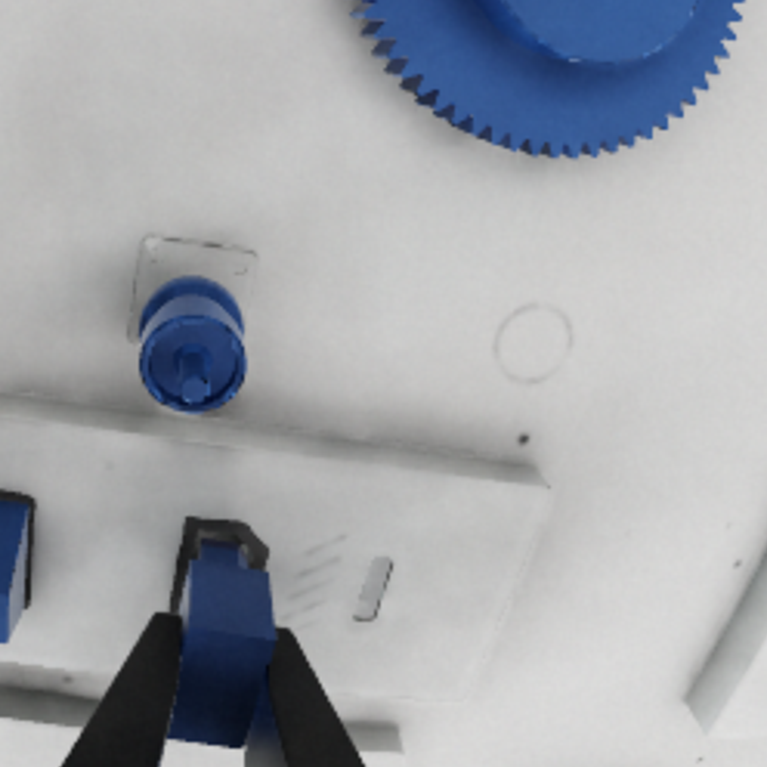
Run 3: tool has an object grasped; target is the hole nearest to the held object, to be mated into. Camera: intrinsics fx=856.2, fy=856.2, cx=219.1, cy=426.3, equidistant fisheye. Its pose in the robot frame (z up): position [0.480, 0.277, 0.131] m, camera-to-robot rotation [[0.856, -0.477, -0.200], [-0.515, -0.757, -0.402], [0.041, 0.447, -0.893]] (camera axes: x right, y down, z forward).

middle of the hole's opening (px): [218, 578]
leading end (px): [215, 584]
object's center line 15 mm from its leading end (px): [216, 639]
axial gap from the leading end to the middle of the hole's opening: 4 mm
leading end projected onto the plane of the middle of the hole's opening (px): [214, 571]
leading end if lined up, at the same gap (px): [219, 591]

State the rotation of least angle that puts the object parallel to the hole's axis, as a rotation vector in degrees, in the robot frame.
[3, 0, 0]

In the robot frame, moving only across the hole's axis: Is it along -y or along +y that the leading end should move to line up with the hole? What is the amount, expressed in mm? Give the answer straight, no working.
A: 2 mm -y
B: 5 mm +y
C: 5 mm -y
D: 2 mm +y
A

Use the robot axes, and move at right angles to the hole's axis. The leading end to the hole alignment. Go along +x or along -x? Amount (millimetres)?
0 mm

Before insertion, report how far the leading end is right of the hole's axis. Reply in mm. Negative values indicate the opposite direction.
-1

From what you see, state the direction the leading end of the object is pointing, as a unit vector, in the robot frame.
[0.00, -0.06, -1.00]

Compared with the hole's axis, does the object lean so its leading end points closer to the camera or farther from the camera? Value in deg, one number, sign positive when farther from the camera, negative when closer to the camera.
3

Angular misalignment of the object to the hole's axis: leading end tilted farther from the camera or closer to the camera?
farther

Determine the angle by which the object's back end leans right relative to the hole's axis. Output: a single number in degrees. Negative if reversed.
-2

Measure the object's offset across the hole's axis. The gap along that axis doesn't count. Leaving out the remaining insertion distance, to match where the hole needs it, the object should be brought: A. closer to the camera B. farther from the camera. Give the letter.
B
